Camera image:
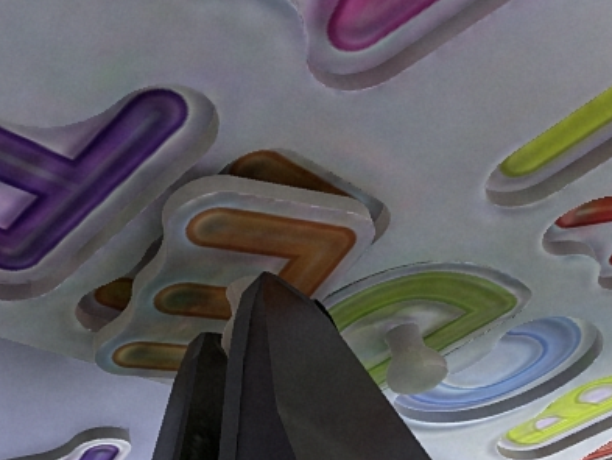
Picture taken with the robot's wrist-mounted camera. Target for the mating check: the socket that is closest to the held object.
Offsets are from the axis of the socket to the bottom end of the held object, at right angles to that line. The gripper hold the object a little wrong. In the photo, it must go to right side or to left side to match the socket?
Right side
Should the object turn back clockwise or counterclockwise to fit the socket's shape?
clockwise
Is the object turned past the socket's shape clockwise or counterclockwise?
counterclockwise
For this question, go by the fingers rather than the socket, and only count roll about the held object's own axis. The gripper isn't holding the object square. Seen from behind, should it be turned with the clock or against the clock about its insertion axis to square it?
It should be turned with the clock.
